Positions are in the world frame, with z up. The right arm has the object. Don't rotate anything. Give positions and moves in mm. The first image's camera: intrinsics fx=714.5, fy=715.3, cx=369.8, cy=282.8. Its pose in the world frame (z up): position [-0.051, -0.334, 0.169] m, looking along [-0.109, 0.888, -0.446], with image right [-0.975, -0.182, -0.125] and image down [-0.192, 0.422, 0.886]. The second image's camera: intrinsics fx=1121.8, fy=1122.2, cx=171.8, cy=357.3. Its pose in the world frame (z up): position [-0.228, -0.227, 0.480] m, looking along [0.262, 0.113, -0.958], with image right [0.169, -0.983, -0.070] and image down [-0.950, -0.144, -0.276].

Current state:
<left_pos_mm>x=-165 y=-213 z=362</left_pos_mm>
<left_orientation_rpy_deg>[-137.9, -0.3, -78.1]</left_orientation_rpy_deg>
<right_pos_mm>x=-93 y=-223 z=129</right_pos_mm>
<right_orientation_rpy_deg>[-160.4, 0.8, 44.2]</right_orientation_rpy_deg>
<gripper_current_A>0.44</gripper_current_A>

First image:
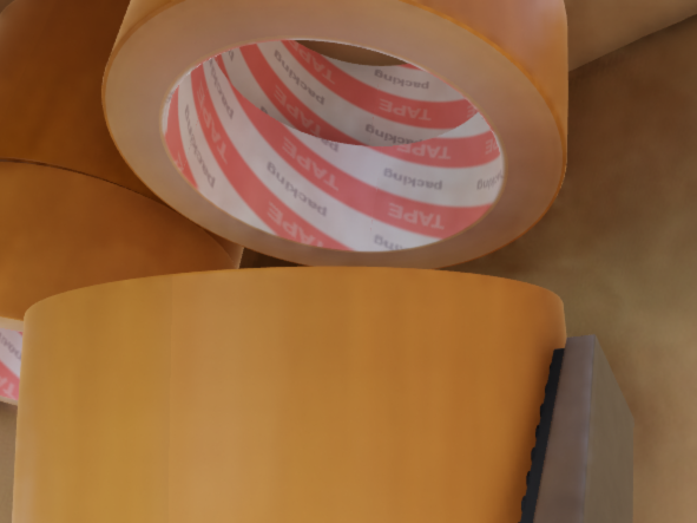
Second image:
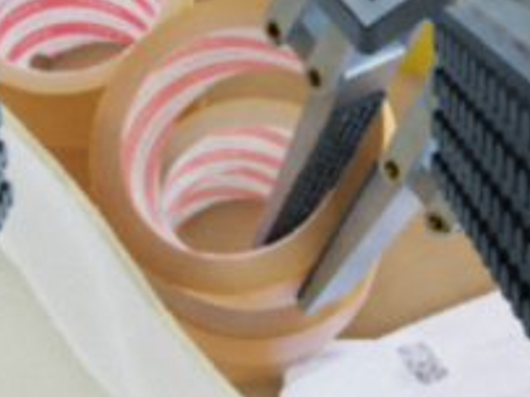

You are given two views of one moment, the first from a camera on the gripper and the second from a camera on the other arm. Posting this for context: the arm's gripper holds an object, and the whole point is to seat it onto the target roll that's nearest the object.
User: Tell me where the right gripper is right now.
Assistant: x=-93 y=-223 z=129
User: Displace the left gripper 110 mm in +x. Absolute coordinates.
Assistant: x=-55 y=-213 z=362
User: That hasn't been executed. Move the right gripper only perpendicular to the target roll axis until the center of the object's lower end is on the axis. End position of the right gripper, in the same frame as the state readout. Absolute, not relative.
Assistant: x=-93 y=-222 z=129
